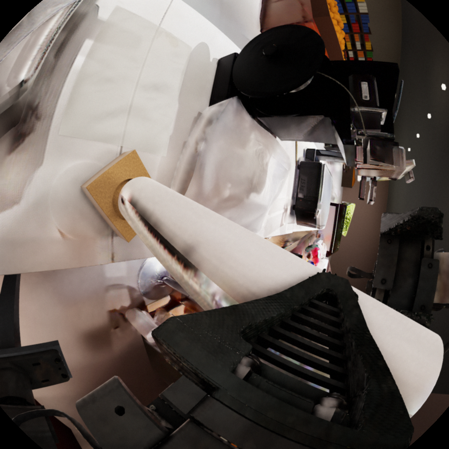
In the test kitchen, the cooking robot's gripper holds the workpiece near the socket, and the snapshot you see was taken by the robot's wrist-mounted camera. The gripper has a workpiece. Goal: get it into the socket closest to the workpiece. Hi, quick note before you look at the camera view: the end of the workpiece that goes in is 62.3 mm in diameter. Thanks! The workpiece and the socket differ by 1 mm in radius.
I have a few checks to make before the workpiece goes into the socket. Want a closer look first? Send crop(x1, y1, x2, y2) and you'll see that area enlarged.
crop(50, 110, 300, 360)
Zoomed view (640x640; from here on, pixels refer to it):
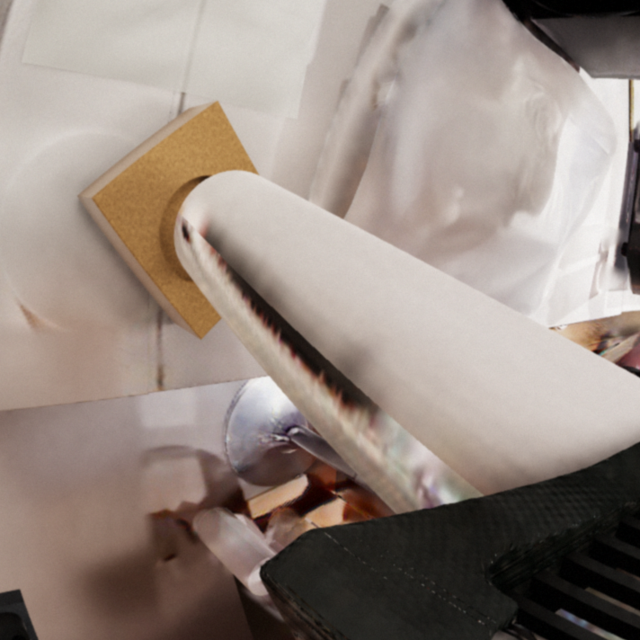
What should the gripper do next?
Tilt the workpiece's back end 12° up in the image and 5° away from the camera, pivoting on its leading end. Move the workpiece 3.1 mm down in the image and 6.9 mm away from the camera. Then slide it straight in.
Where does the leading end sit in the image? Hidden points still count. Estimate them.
(230, 229)
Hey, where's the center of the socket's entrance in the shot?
(209, 231)
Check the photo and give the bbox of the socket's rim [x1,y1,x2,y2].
[159, 175, 256, 286]
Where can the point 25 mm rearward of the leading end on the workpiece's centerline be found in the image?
(248, 244)
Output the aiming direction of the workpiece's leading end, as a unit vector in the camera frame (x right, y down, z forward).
[-0.67, -0.38, 0.64]
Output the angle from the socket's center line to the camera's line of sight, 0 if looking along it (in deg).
26
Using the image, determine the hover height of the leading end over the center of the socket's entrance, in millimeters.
37.6
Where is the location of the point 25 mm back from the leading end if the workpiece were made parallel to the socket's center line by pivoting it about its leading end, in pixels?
(255, 234)
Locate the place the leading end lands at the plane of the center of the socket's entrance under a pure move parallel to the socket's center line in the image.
(200, 223)
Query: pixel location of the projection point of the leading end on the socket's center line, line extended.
(240, 237)
